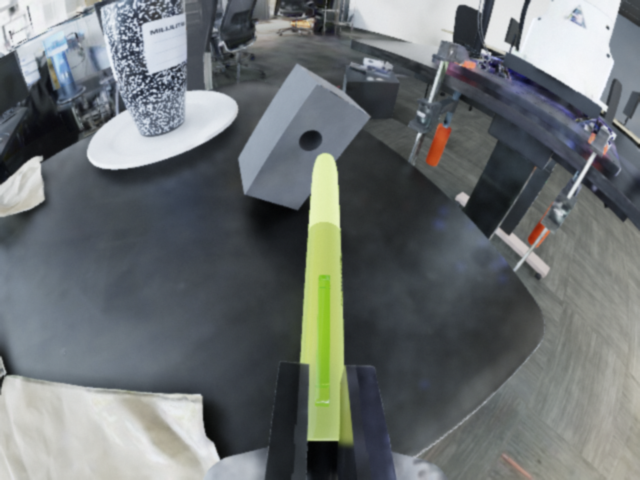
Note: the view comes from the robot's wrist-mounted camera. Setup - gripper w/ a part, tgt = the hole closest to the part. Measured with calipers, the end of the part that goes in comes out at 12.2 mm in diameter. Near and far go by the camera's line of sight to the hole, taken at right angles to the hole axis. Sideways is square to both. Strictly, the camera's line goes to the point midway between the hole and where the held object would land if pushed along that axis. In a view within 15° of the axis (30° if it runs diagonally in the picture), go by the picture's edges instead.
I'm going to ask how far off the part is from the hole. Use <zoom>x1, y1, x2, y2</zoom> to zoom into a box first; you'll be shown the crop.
<zoom>270, 90, 420, 240</zoom>
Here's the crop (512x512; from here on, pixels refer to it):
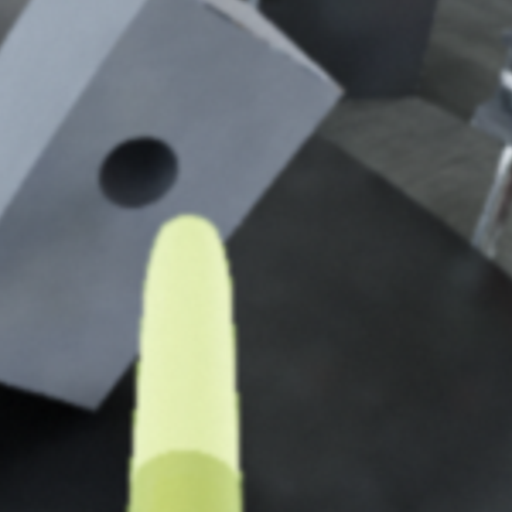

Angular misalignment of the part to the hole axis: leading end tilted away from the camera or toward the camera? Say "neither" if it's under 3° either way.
away

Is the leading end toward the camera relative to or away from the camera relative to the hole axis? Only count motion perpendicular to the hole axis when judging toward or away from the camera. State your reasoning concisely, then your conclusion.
Leading end at (188, 237), hole at (138, 173)
Gap along the axis ≈ 28.2 mm
Pushed straight in, it lands at (137, 152)
Its miss has a component of 19.1 px toward the camera
Scale that way ≈ 4.69 px/mm
Offset = 19.1 / 4.69 = 4.1 mm
Final answer: toward

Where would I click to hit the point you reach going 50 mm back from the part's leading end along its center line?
(184, 481)

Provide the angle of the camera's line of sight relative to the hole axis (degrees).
34°

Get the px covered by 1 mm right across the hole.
5.7
